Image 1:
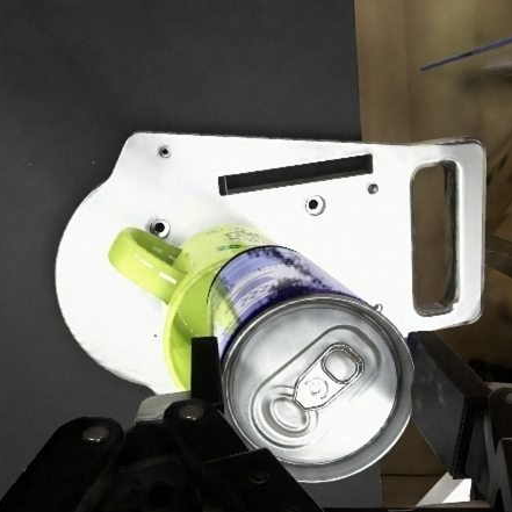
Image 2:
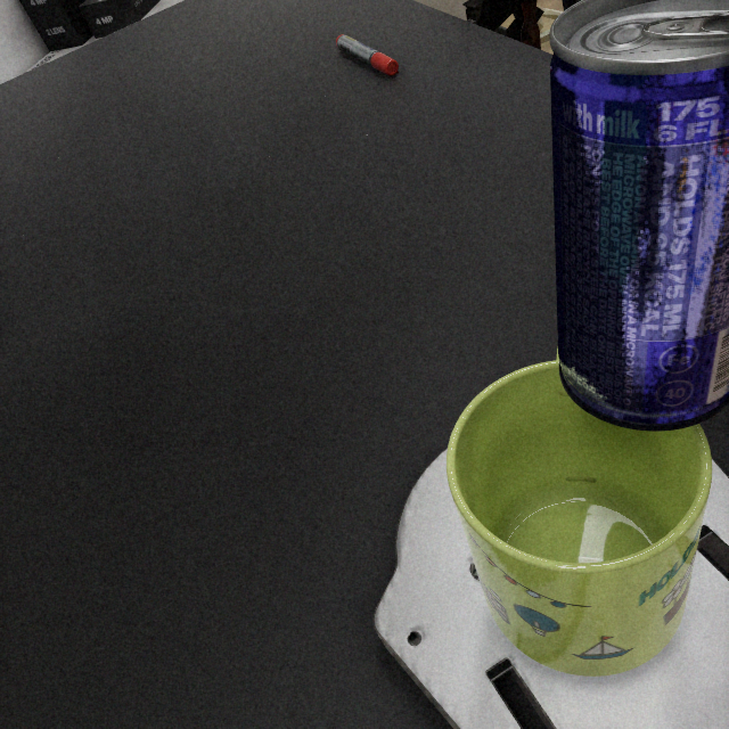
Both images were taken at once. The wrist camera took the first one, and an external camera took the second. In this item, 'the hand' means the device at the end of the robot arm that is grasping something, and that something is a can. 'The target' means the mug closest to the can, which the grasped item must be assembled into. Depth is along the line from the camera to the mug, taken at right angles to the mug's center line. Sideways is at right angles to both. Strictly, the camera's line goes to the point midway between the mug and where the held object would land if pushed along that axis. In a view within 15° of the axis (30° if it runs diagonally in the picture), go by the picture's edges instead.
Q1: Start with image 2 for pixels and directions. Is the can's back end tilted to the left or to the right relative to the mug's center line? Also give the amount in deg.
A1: Right, 2 deg
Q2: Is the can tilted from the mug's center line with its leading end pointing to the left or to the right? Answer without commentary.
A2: Left
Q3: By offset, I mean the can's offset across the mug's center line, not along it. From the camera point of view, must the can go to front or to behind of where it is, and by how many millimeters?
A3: To front, 13.0 mm
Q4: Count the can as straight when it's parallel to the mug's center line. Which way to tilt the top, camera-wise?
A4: Toward the camera.
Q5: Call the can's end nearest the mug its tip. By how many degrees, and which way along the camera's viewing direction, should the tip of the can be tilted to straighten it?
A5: 5° away from the camera
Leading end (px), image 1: (267, 306)
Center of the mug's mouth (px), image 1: (252, 342)
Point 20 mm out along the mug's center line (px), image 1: (259, 357)
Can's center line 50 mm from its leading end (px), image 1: (285, 337)
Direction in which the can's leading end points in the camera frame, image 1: [-0.02, -0.26, 0.97]
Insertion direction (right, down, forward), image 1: [-0.08, -0.33, 0.94]
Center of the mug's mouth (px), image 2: (571, 451)
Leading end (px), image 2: (645, 369)
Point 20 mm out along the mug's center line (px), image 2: (568, 415)
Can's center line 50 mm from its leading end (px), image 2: (657, 231)
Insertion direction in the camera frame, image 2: [0.25, 0.66, 0.70]
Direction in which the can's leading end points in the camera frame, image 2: [0.21, 0.73, 0.66]
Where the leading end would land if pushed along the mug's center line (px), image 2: (642, 422)
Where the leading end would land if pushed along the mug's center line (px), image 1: (257, 289)
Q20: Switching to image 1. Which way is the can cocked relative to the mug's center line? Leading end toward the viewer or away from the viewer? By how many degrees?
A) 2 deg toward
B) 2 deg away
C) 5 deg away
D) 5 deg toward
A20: C
